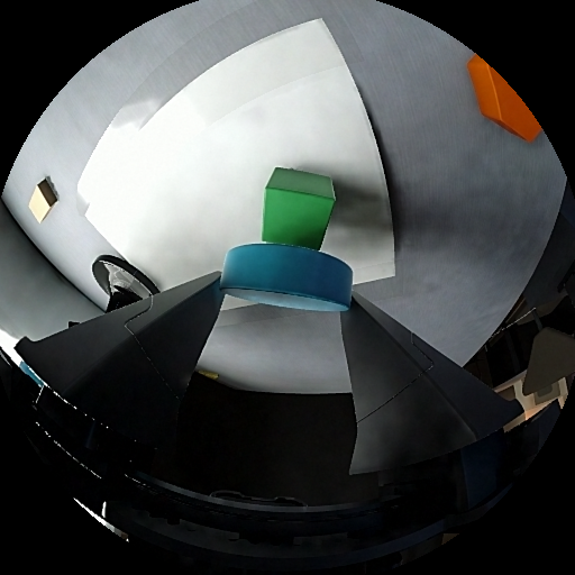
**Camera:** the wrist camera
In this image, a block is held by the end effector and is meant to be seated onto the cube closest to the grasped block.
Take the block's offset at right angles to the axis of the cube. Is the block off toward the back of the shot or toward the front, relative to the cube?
Toward the back

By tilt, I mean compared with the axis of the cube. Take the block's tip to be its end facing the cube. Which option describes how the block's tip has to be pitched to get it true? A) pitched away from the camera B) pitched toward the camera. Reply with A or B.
A
